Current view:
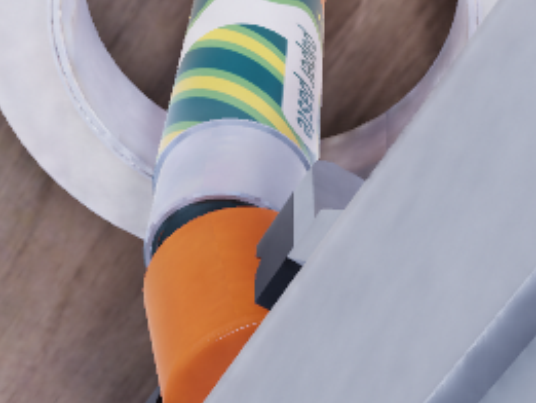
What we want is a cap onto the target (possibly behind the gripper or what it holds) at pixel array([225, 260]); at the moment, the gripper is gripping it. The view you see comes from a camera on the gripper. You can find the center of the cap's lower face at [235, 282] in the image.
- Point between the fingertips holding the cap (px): [262, 323]
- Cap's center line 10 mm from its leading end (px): [247, 326]
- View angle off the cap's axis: 39°
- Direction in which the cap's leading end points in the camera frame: [-0.23, -0.57, 0.79]
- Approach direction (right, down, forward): [0.01, -0.57, 0.82]
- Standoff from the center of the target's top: 0.0058 m
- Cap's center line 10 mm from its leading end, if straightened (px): [230, 326]
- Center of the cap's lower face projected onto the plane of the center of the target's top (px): [238, 258]

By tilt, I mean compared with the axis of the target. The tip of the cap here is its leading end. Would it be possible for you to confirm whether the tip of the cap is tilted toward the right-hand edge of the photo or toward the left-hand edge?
It is tilted toward the left-hand edge.

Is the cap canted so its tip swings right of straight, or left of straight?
Left

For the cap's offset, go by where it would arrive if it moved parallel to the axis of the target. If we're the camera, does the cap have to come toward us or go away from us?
away from us
